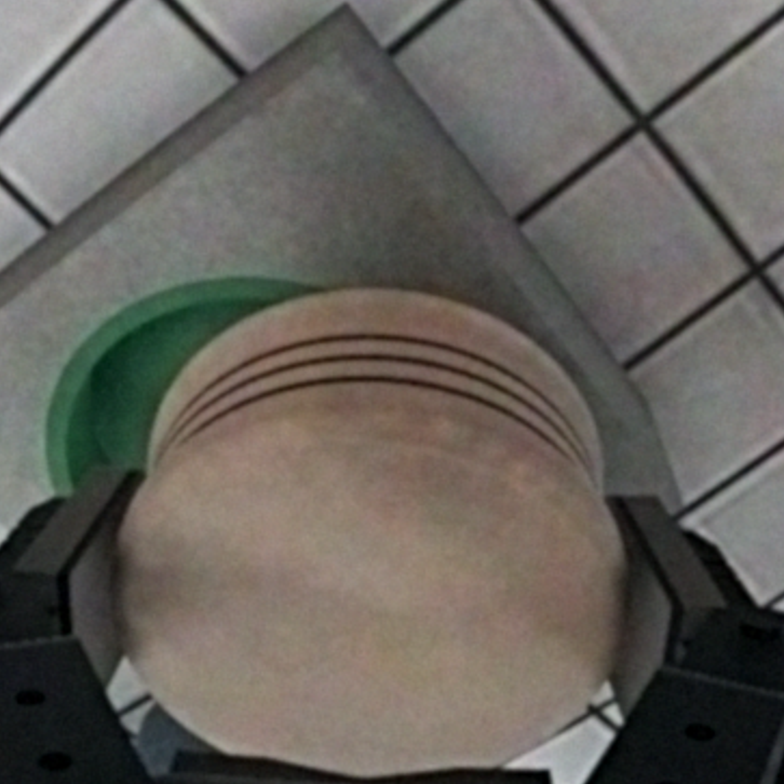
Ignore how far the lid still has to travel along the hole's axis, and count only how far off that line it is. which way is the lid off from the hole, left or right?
right
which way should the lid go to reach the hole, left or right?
left
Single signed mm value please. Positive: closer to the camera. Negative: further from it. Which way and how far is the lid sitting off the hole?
17.2
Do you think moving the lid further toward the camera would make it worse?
Yes
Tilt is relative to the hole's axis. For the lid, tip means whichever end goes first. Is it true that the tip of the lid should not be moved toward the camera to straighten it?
Yes
